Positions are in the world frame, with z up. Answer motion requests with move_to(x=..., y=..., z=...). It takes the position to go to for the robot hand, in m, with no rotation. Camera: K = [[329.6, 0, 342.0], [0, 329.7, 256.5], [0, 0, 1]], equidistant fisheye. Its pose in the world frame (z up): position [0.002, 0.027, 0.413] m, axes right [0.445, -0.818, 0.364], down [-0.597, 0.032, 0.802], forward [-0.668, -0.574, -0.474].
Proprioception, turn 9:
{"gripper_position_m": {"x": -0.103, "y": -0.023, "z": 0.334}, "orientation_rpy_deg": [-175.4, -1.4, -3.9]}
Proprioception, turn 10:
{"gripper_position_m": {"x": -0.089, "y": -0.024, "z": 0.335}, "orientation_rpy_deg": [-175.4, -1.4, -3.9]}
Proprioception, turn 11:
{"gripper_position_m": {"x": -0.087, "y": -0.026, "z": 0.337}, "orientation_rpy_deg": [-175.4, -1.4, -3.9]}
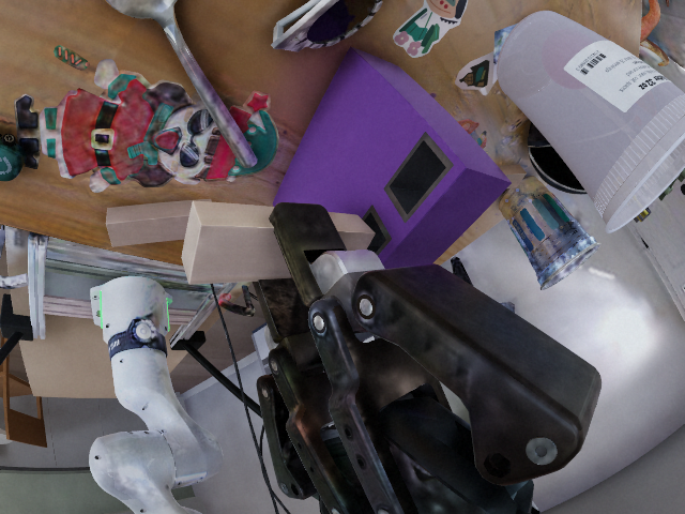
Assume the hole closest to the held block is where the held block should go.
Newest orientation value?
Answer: [-175.4, -1.4, -3.9]

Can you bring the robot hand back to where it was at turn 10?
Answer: move_to(x=-0.089, y=-0.024, z=0.335)
